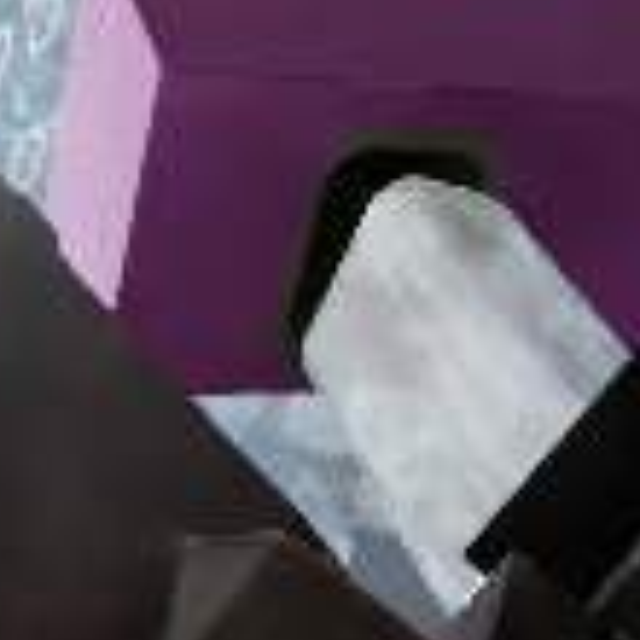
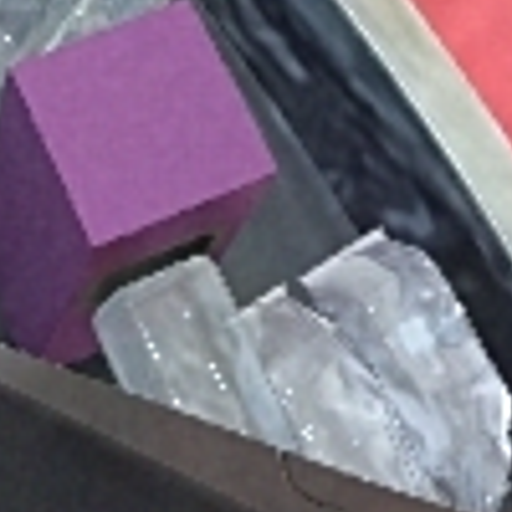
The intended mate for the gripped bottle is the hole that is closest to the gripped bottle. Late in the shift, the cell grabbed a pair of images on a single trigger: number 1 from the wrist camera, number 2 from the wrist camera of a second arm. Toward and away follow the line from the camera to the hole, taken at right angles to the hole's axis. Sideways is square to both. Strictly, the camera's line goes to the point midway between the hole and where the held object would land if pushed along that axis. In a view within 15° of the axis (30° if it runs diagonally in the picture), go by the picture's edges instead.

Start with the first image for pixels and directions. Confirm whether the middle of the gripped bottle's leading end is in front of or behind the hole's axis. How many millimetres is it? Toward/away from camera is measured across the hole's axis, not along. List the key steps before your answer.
The first image: leading end at (399, 281), hole at (385, 256)
The second image: leading end at (148, 285), hole at (152, 269)
Let g be the gap along the axis, d the offset away from the first image's camera, and s the offset to the right in the first image
s ≈ 0.0 mm
In the first image it looks 4.1 mm out along the axis: 0.66 g + 0.75 d = 4.1
In the second image it looks 3.2 mm out along the axis: 0.97 g + 0.07 d + 0.23 s = 3.2
Solving: g = 3.1 mm, d = 2.7 mm
Answer: Behind, 2.7 mm

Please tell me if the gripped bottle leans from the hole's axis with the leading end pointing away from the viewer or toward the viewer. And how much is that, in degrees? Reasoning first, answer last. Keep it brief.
If it were straight, the gripped bottle would be seen about 42° from end-on
It's seen about 41° from end-on
Its back end leans 42 - 41 = 1° toward the viewer, so its leading end points away from the viewer
Answer: Away, 1°

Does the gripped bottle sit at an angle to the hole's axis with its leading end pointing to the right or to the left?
Left

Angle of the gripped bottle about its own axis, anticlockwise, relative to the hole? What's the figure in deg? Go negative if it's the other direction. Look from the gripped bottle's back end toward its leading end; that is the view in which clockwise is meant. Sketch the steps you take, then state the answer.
Across its leading end, its midline runs from (351, 375) to (450, 181)
Matched to the hole, that would run from (373, 377) to (427, 178)
So it's rolled about 13° clockwise
Answer: -13
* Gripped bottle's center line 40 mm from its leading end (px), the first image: (518, 451)
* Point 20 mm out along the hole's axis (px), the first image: (432, 341)
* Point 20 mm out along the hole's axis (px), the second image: (182, 338)
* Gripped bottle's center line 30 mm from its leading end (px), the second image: (197, 387)
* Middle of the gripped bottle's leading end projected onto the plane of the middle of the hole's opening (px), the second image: (144, 274)
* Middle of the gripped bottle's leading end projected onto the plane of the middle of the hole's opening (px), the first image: (392, 268)

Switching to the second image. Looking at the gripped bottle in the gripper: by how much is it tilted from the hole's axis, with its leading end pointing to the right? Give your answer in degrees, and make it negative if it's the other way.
-3

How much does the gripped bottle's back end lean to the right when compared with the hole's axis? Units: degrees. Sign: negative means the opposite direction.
3
